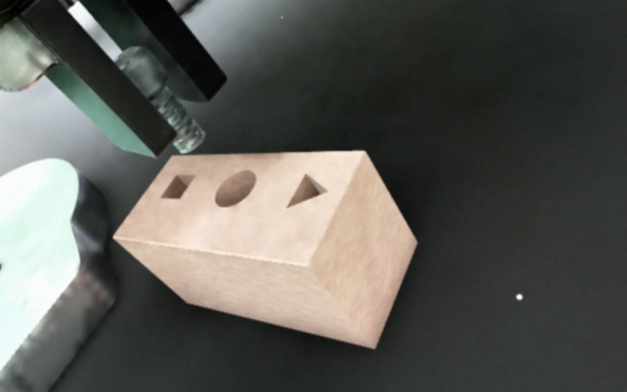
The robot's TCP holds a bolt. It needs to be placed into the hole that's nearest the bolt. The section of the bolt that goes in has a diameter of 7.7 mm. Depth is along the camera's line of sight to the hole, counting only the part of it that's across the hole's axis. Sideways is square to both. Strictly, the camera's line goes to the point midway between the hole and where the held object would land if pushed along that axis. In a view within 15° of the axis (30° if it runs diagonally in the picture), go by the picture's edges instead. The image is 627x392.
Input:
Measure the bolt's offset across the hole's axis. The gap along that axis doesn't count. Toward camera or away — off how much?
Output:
3 mm toward the camera.

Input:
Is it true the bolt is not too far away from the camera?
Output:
Yes
